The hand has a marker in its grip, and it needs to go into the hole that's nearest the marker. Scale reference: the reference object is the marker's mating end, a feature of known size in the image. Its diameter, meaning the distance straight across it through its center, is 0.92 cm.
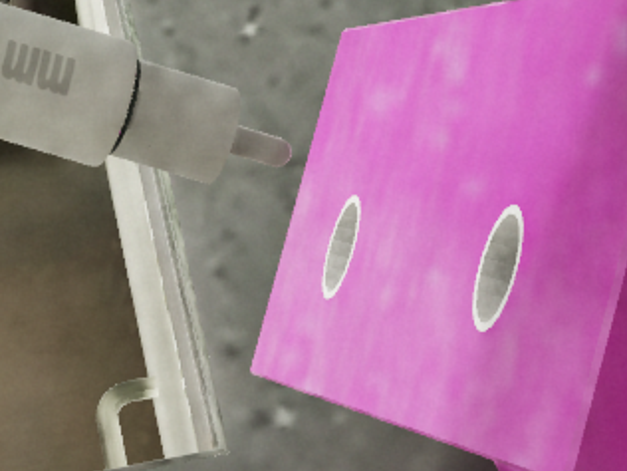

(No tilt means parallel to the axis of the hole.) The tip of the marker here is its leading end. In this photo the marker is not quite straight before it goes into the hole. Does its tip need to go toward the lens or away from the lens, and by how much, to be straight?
Toward the lens, 4°
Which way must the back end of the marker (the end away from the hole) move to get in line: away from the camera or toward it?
Away from the camera
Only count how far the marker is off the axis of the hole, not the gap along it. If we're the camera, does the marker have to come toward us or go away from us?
away from us
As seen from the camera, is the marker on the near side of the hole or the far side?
near
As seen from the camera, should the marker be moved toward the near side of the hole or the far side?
far
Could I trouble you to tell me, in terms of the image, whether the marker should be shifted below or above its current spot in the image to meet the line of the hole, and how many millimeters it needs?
Below, 4.8 mm
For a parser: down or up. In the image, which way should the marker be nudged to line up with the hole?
down
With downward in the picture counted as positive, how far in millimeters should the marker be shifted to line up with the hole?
+4.8 mm
